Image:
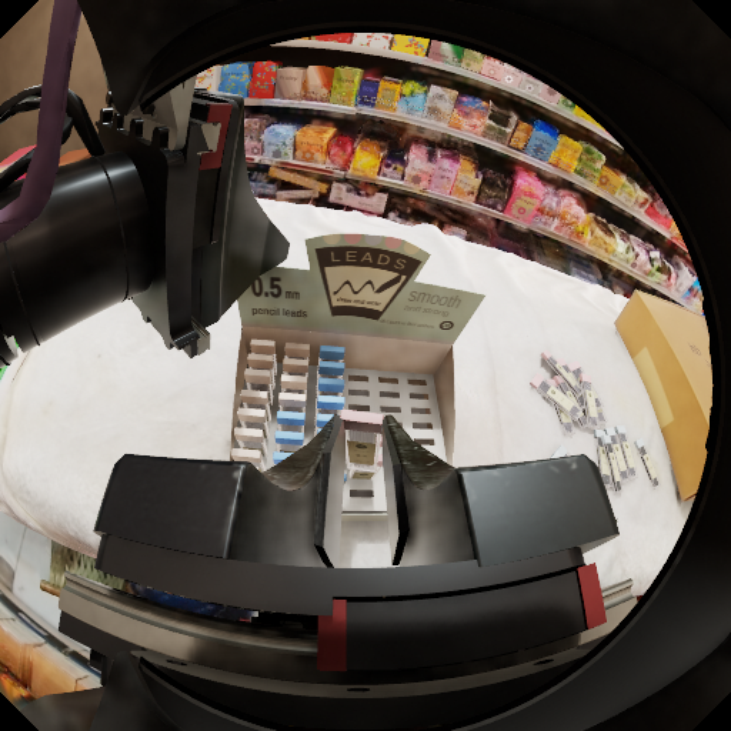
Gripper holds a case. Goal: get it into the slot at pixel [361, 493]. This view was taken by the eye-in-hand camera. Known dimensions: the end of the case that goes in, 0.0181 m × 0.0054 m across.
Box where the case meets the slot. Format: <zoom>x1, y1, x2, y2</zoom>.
<zoom>280, 390, 430, 540</zoom>
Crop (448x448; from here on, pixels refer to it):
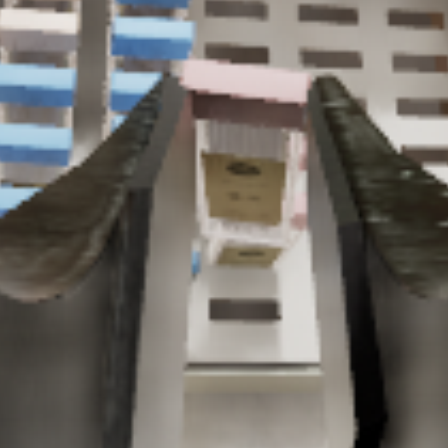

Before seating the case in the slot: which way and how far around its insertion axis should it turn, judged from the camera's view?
counterclockwise 9°

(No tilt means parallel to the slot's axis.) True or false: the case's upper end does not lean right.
true

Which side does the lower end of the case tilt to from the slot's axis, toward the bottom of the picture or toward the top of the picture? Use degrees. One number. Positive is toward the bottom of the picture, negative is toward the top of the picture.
-1

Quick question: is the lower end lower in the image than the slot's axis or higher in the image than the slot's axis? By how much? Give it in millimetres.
8.0 mm higher

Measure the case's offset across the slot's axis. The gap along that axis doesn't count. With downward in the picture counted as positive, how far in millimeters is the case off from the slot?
-8.0 mm

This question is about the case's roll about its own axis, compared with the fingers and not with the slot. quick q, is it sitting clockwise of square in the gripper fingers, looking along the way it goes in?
yes
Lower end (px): (246, 230)
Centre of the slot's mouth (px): (244, 310)
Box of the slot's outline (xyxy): [208, 298, 281, 322]
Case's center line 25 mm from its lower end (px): (246, 192)

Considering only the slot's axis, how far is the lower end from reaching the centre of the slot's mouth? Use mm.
Hard to tell at this size: about 33 to 59 mm. A closer look would settle it.
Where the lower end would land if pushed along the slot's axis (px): (218, 277)
